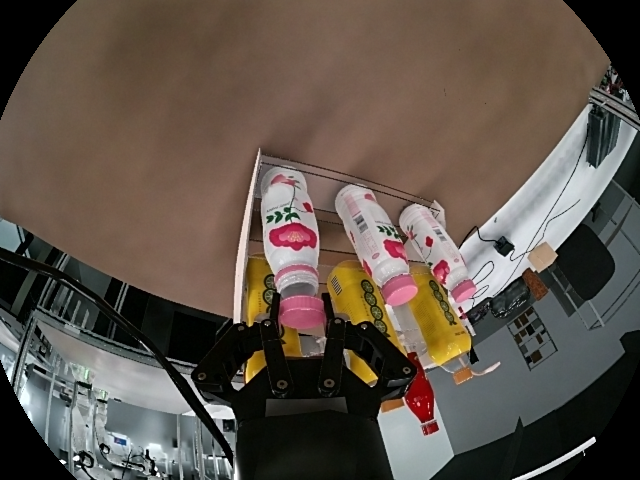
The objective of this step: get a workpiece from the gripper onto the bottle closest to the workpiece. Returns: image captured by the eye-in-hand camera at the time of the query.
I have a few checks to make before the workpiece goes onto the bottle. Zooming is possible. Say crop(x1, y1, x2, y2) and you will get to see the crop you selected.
crop(240, 260, 340, 360)
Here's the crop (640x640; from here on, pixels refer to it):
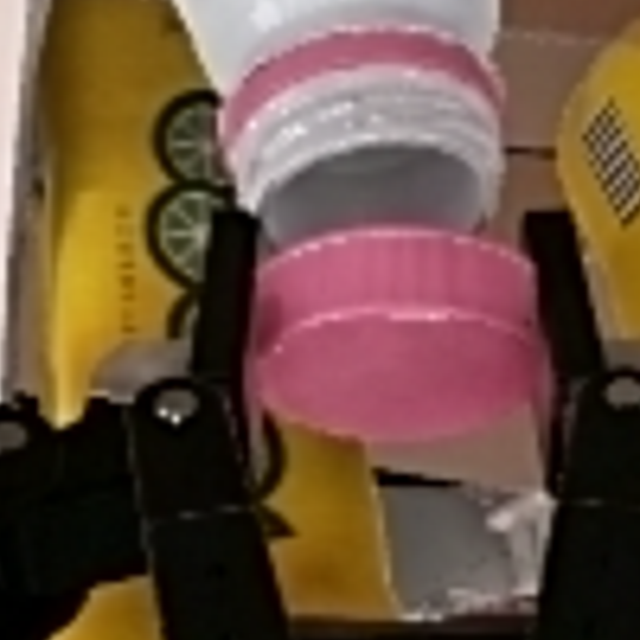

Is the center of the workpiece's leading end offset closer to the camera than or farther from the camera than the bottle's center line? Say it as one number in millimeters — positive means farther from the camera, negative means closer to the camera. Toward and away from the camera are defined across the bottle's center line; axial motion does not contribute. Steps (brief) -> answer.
Leading end at [396, 305], bottle at [377, 212]
Gap along the axis ≈ 12.9 mm
Pushed straight on, it lands at [382, 227]
Its miss has a component of 15.7 px farther from the camera
Scale that way ≈ 3.99 px/mm
Offset = 15.7 / 3.99 = 3.9 mm
Answer: +3.9

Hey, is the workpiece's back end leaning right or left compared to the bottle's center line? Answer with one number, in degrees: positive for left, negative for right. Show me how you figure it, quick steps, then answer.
Leading end at [396, 305]
10 mm back along its center line: [398, 370]
If it were straight, that would be at [407, 369]
The difference has a component of 9.1 px left
At about 7.63 px/mm, that's 9.1 / 7.63 = 1.2 mm
Its back end leans asin(1.2 / 10) = 7° that way, so its leading end points right
Answer: +7

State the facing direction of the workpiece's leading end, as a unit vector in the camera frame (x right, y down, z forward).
[-0.07, -0.70, 0.71]

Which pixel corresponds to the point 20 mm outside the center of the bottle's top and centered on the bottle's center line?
[398, 336]

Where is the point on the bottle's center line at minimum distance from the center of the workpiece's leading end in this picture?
[390, 290]

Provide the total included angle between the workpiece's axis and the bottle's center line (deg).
7°

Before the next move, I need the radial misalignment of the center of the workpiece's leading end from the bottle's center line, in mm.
4.0 mm
